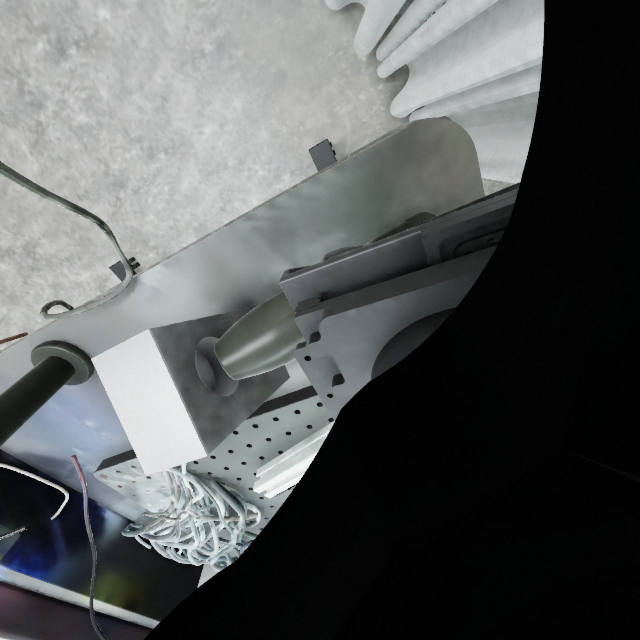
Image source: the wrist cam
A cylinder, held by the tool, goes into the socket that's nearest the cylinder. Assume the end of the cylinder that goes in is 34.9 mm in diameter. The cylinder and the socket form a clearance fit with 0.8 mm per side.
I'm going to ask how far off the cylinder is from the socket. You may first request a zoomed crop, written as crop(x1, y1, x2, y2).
crop(180, 280, 360, 460)
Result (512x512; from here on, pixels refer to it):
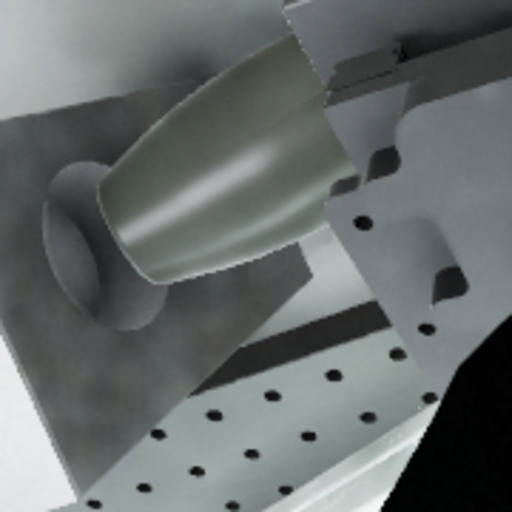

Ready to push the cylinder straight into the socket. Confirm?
No. Tilt the cylinder's rear end 7° down in the image and 23° closer to the camera, pivoting on its leading end. Then slide it straight in.
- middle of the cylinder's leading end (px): (127, 234)
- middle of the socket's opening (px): (111, 243)
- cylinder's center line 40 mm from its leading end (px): (298, 135)
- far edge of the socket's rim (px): (159, 223)
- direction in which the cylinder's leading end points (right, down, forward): [-0.86, 0.50, -0.10]
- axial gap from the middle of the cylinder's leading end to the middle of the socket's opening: 5 mm
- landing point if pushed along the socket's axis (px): (109, 242)
